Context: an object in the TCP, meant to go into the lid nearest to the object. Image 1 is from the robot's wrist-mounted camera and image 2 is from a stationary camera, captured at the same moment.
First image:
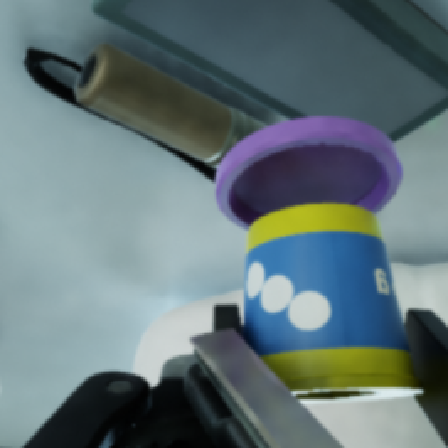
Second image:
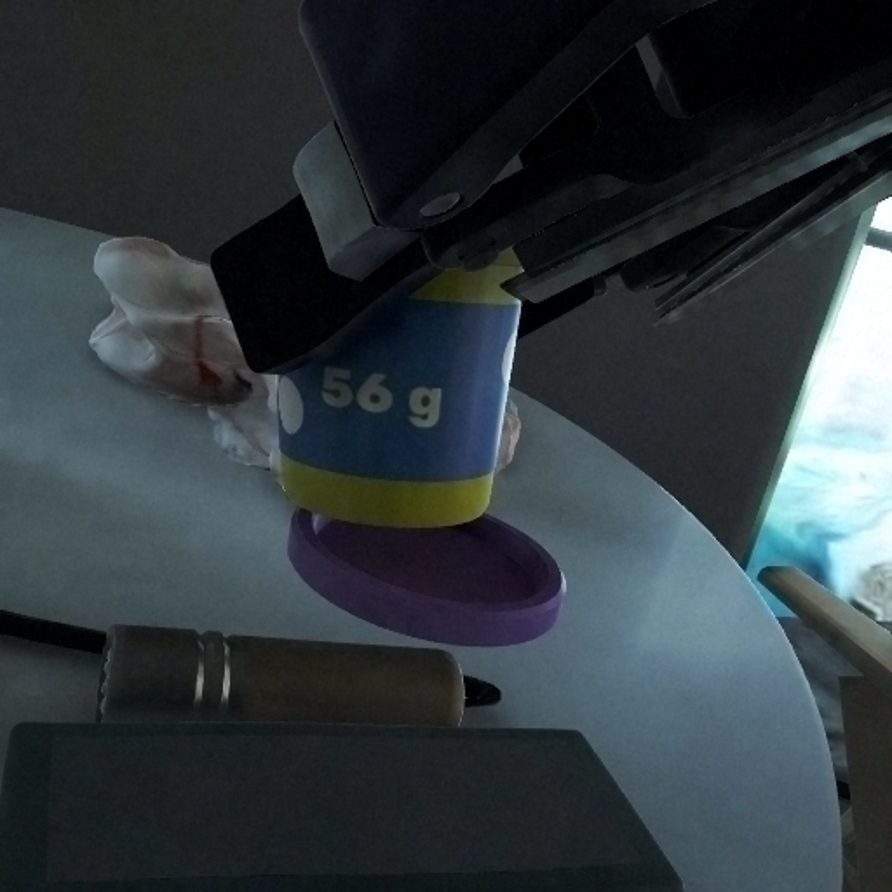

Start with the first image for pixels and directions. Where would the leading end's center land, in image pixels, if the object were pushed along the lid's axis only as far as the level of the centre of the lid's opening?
[309, 213]
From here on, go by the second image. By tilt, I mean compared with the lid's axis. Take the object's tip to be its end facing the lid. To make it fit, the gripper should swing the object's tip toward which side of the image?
Left
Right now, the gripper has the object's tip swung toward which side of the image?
Right
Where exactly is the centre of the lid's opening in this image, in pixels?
[432, 543]
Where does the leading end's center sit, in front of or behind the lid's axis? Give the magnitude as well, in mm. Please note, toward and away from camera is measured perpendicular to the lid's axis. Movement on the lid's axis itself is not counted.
Behind, 3 mm
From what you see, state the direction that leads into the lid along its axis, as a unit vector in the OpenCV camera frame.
[-0.25, 0.93, 0.28]
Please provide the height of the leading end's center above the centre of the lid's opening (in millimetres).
5 mm
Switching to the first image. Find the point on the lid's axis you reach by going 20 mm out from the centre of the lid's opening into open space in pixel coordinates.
[315, 257]
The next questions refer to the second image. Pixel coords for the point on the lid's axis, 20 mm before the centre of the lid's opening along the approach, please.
[460, 439]
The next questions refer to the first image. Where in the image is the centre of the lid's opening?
[307, 193]
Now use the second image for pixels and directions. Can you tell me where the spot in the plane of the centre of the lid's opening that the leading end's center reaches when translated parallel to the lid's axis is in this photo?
[379, 522]
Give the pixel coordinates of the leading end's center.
[385, 498]
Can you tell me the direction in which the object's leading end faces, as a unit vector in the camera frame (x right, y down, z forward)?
[-0.10, 0.98, 0.20]
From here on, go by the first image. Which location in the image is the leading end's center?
[311, 227]
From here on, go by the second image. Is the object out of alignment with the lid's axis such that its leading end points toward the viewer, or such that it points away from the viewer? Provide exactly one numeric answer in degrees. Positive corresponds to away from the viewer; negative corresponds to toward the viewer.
-4.9
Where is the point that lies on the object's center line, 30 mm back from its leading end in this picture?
[400, 333]
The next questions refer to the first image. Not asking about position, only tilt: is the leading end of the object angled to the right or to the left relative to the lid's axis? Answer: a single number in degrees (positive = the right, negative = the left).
1.9
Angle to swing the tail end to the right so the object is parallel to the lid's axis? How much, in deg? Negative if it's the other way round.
1.9
